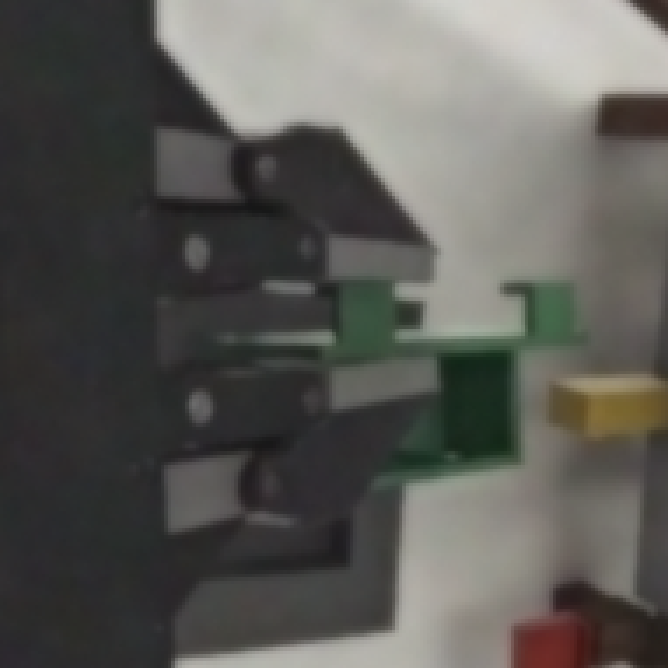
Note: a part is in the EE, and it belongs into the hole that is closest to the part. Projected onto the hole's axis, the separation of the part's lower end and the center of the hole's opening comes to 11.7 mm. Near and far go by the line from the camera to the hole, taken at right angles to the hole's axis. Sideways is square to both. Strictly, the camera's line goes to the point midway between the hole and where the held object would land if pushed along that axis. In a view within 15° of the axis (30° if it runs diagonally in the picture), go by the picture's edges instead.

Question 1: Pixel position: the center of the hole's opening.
[226, 505]
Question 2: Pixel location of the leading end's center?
[334, 401]
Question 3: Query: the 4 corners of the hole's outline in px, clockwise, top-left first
[87, 427], [359, 428], [350, 567], [87, 588]
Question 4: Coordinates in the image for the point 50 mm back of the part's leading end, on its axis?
[462, 417]
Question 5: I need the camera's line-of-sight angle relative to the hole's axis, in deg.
26.9 degrees
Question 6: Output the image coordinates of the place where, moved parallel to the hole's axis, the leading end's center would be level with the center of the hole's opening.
[313, 390]
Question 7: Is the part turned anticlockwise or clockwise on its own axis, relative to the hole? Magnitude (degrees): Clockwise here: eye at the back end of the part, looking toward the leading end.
anticlockwise, 4.5 degrees
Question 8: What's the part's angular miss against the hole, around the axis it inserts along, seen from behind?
4.5 degrees counterclockwise
